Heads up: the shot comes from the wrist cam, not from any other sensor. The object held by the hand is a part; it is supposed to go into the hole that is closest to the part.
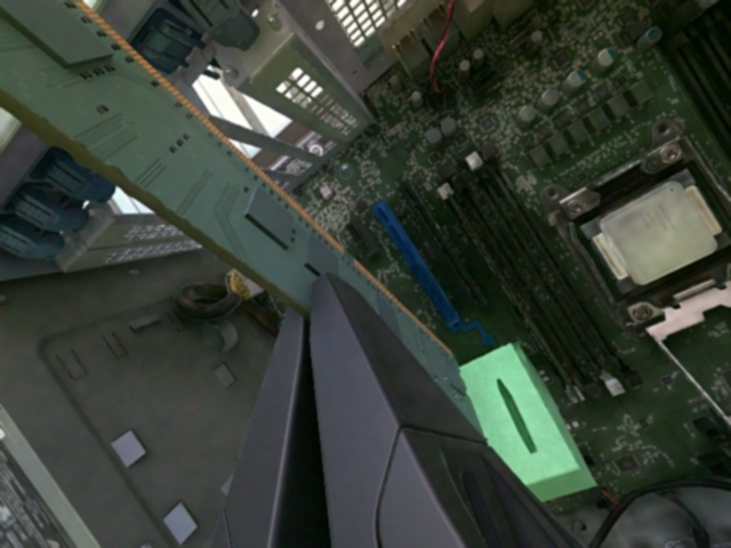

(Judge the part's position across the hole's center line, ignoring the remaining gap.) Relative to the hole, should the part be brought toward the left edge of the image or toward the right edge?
It should be brought toward the right edge.
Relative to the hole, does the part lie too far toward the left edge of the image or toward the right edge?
It lies too far toward the left edge.
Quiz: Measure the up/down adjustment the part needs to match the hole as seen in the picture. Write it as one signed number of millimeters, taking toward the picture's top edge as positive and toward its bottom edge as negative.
+7.4 mm
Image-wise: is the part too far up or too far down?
Too far down
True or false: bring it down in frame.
False
